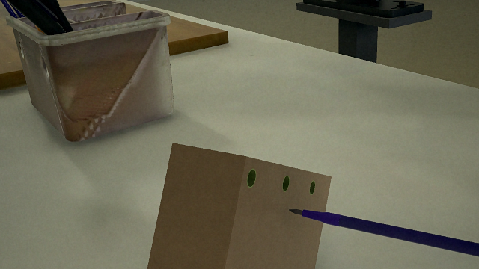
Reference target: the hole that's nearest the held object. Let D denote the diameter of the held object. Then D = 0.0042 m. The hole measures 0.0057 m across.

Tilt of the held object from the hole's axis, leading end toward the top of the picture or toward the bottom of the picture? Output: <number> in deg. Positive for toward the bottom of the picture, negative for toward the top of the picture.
1

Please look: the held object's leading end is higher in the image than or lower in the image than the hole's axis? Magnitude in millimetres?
9.3 mm lower

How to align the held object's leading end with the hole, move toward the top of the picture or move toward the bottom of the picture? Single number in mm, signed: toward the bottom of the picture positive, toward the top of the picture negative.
-9.3

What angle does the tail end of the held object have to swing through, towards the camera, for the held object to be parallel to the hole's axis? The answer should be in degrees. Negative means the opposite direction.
0
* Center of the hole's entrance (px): (286, 183)
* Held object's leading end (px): (289, 210)
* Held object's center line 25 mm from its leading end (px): (356, 224)
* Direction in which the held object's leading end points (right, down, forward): [-0.87, -0.13, 0.47]
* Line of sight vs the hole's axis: 67°

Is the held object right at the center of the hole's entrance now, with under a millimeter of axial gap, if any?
No
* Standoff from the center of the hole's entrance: 3.3 mm
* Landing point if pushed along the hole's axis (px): (281, 208)
